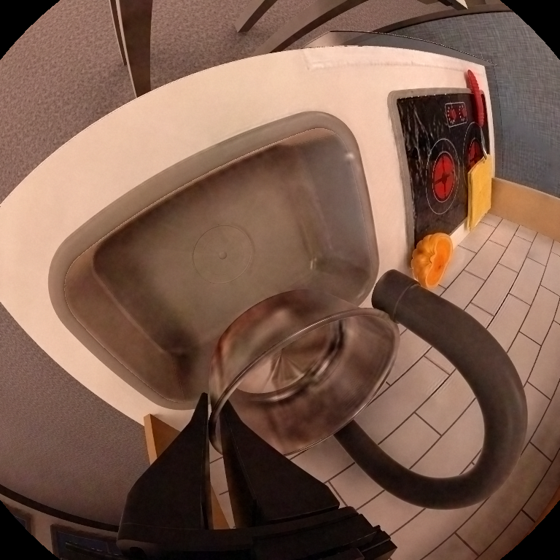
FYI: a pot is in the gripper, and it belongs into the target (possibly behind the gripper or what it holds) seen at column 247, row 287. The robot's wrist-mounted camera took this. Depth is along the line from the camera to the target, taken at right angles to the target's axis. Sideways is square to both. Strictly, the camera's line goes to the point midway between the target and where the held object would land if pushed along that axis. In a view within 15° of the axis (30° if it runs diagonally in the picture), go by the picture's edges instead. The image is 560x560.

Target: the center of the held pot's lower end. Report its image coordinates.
(280, 352)
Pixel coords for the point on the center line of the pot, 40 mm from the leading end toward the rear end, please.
(312, 395)
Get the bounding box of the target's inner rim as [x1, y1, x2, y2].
[44, 118, 375, 414]
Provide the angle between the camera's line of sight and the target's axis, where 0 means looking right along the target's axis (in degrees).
34 degrees
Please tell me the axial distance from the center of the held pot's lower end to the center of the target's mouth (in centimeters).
3.5 cm
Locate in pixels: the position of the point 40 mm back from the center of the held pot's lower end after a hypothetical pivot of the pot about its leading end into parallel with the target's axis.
(313, 395)
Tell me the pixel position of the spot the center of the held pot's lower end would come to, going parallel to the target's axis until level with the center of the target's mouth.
(260, 324)
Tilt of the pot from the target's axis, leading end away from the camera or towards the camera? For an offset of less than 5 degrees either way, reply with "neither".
neither
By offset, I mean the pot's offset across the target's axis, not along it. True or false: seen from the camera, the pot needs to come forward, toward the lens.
True
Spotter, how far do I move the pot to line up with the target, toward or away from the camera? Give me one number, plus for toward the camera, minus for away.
+34 mm
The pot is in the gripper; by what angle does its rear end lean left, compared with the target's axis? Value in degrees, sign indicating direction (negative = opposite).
0
